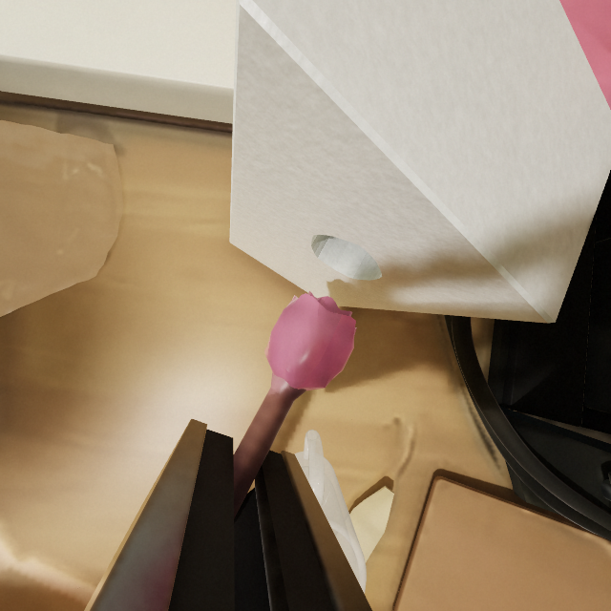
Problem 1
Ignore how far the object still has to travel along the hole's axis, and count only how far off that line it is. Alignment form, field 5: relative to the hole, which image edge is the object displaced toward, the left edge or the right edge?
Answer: Right edge
